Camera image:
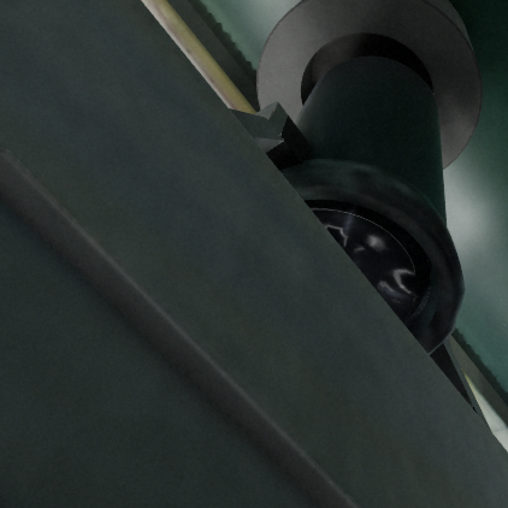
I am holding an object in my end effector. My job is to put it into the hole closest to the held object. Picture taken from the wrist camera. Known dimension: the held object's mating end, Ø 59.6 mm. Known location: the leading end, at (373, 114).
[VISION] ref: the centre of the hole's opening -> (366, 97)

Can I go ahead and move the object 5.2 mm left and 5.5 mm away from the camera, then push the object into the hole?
No. That move goes the wrong way. Move the object 5.2 mm left and 5.5 mm toward the camera. Then push it straight in.
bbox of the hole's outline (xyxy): [300, 33, 433, 155]
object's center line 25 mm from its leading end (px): (366, 142)
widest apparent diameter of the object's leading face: 126 px
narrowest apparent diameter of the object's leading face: 112 px
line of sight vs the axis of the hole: 26 degrees
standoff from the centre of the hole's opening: 4.4 mm
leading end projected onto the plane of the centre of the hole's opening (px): (374, 110)
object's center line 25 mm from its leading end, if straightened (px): (366, 142)
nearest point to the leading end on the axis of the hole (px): (365, 101)
